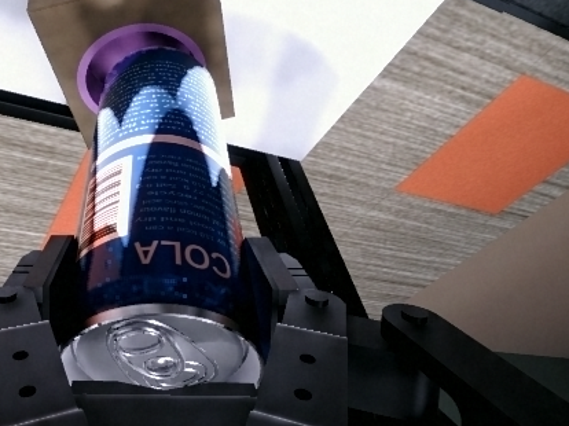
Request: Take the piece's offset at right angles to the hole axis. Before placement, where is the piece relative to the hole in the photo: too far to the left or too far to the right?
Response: It's too far to the right.
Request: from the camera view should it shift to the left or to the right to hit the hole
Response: to the left
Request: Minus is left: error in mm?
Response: 6.8 mm
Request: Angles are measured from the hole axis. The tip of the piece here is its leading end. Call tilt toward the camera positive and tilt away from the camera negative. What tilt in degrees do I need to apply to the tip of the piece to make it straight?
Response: +8.7°
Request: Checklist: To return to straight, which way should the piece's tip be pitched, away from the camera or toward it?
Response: The tip should be pitched 8.7° toward the camera.
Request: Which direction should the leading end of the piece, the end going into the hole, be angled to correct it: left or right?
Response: left
